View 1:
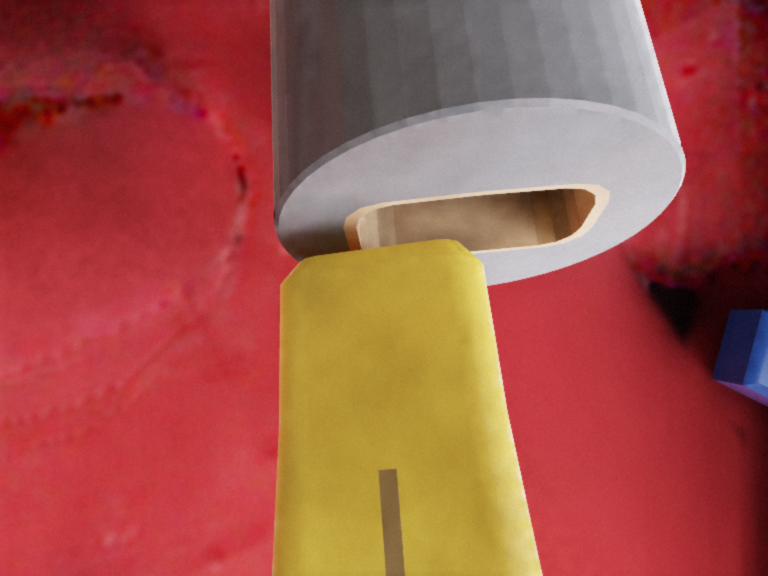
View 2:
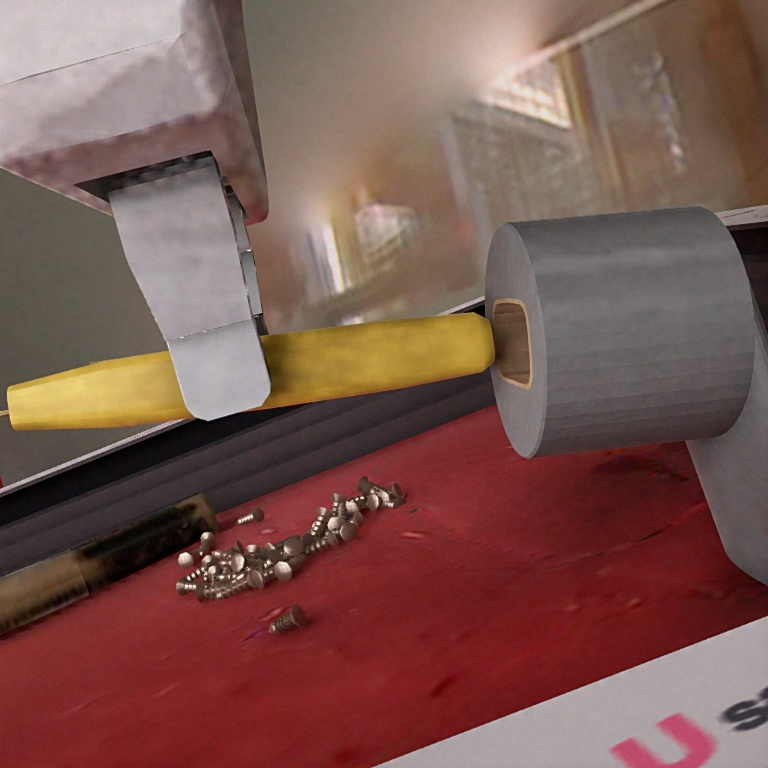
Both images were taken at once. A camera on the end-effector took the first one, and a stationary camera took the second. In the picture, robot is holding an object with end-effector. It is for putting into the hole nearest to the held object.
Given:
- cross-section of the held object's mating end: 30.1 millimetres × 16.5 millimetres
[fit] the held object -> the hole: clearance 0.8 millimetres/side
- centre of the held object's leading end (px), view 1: [382, 259]
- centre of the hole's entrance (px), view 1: [472, 226]
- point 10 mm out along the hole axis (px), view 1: [482, 294]
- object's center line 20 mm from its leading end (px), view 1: [393, 407]
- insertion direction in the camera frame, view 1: [-0.08, -0.94, 0.33]
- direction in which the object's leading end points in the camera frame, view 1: [-0.07, -0.95, 0.29]
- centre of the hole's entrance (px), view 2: [510, 341]
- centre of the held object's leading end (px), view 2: [484, 342]
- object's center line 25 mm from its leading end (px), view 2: [383, 357]
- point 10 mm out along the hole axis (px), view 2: [468, 346]
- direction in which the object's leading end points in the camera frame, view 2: [0.99, -0.15, 0.08]
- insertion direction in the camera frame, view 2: [0.99, -0.10, 0.09]
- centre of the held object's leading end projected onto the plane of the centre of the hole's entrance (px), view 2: [498, 341]
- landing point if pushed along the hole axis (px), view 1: [380, 237]
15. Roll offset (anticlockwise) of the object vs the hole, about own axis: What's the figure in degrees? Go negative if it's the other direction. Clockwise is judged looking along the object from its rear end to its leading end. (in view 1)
+7
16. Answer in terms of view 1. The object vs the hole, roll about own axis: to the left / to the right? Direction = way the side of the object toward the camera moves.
left
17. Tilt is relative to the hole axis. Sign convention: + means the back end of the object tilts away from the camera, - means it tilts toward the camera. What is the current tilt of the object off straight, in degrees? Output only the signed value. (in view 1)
+3
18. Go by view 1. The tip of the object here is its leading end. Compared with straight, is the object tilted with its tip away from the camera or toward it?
It's tilted with its tip toward the camera.
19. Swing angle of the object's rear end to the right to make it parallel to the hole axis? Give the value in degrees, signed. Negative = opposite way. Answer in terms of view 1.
+1
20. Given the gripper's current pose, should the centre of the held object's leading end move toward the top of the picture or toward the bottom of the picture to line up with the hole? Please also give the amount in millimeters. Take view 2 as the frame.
0.4 mm down
